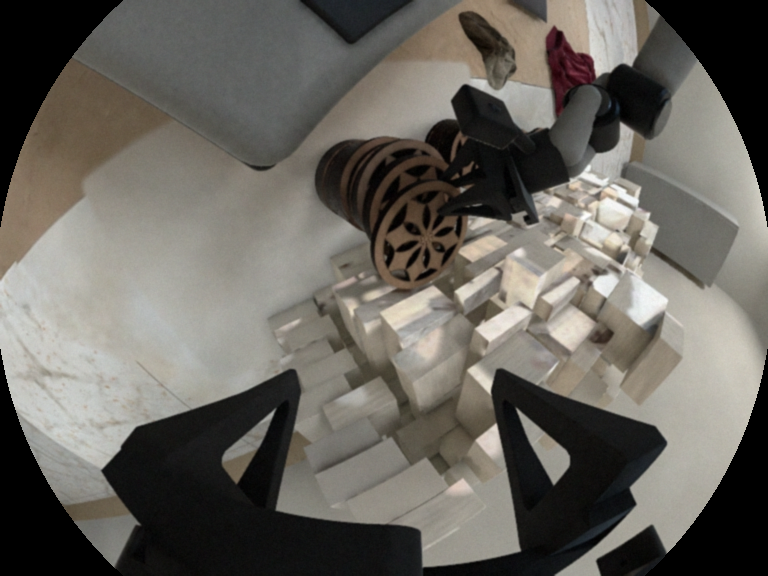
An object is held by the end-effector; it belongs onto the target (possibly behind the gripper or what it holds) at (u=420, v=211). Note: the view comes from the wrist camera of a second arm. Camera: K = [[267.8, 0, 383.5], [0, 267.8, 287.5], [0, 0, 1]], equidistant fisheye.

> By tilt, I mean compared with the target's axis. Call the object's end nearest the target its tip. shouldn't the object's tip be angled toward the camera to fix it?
no
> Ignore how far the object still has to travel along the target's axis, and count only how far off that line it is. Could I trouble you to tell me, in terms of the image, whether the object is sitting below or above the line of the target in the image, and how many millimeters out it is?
Below, 24.2 mm
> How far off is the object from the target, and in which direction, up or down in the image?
24.2 mm down
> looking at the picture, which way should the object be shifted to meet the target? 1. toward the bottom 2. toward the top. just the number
2
